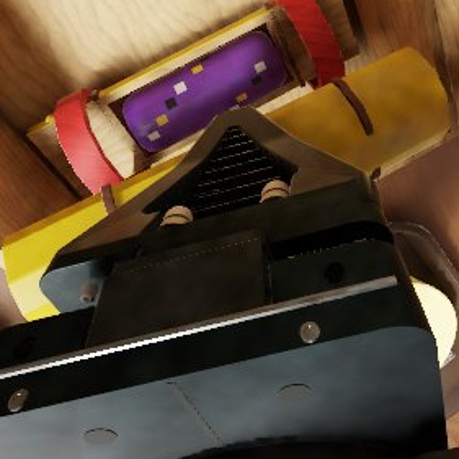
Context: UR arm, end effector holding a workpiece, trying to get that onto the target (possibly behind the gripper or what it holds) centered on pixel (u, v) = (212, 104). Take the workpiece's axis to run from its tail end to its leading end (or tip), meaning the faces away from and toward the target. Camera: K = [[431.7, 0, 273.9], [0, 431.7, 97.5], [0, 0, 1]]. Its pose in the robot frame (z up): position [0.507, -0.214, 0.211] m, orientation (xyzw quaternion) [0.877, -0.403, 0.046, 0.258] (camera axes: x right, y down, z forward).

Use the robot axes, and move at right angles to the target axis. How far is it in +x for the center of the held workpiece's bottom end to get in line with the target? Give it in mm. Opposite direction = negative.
4.0
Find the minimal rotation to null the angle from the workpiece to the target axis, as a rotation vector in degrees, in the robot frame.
[-4, -4, 0]
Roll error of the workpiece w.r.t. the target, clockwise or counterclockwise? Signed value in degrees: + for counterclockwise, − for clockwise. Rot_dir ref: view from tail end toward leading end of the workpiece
-6.8
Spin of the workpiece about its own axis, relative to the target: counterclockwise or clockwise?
Clockwise
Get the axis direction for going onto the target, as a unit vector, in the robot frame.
[0.00, 0.00, -1.00]
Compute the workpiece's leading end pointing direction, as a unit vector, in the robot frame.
[-0.08, 0.07, -0.99]
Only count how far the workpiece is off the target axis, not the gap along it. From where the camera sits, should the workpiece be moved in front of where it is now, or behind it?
in front
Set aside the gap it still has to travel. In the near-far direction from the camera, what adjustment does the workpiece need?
Move it nearer the camera.
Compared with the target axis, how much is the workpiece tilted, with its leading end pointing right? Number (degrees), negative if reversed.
-5.8
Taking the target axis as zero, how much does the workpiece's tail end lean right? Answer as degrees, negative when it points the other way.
5.8
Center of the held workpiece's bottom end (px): (245, 175)
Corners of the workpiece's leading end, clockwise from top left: (0, 233), (407, 42), (418, 135), (75, 317)
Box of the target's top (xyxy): [144, 64, 278, 145]
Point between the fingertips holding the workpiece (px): (251, 162)
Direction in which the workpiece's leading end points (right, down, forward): [-0.39, -0.40, 0.83]
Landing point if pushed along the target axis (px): (225, 124)
